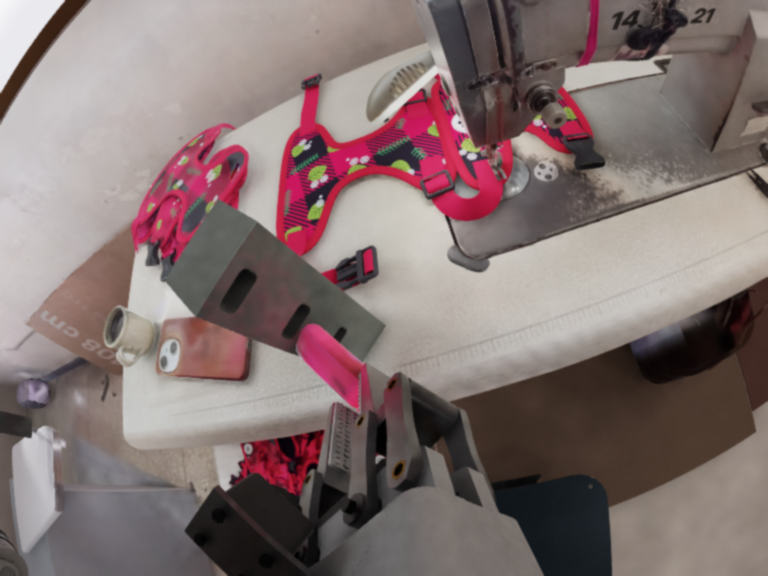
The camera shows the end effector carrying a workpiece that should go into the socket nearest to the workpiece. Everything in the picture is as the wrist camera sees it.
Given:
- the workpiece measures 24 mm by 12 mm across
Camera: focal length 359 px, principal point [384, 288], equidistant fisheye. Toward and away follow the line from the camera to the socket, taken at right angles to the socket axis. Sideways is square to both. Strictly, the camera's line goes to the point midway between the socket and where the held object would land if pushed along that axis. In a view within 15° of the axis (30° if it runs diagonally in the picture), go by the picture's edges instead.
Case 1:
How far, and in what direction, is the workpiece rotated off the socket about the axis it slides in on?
25 degrees counterclockwise
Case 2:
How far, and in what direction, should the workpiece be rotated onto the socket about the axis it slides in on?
25 degrees clockwise
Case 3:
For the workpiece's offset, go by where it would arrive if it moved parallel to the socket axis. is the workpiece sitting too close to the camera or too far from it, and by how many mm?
too far from the camera, 9 mm
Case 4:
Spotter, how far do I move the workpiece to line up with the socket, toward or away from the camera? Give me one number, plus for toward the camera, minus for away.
+9 mm
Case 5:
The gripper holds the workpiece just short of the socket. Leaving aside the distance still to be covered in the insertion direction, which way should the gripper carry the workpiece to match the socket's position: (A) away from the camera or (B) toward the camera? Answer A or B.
B
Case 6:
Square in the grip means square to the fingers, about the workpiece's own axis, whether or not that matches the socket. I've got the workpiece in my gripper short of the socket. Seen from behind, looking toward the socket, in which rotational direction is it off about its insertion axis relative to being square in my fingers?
Counter-clockwise
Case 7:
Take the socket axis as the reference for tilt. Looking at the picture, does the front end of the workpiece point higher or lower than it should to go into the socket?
higher
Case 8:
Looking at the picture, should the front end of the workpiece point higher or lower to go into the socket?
lower
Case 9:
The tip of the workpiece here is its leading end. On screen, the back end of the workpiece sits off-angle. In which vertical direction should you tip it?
Up
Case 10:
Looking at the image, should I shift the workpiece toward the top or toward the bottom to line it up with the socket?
Shift it toward the top of the image.
